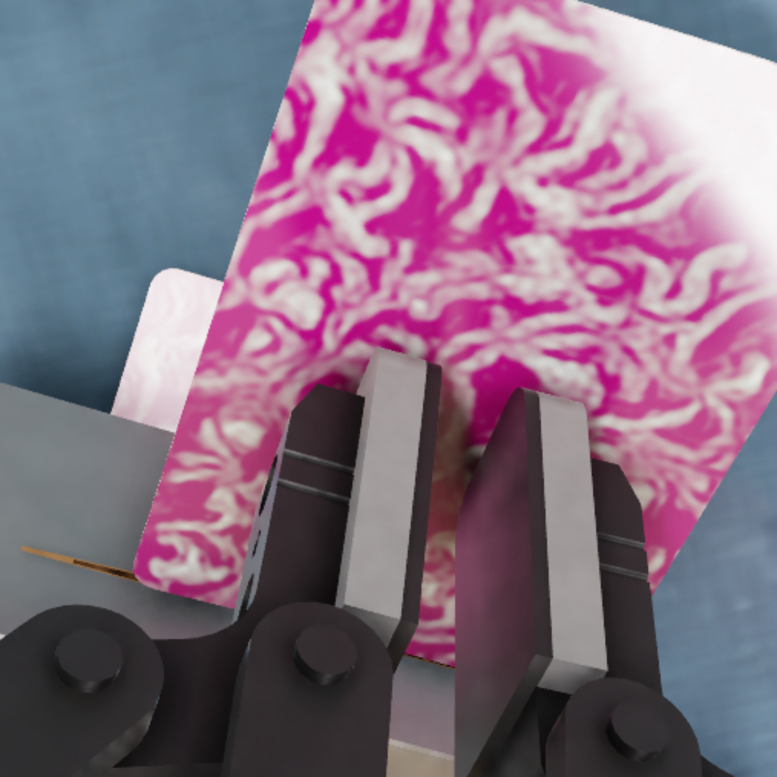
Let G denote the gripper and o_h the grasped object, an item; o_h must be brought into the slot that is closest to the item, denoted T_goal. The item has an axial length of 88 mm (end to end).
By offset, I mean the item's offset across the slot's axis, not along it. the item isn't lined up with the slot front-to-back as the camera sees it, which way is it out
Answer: forward, toward the camera

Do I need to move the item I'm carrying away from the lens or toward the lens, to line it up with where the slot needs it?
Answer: I need to move it away from the lens.

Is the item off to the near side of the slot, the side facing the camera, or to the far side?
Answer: near

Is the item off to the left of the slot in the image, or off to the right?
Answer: It's off to the right.
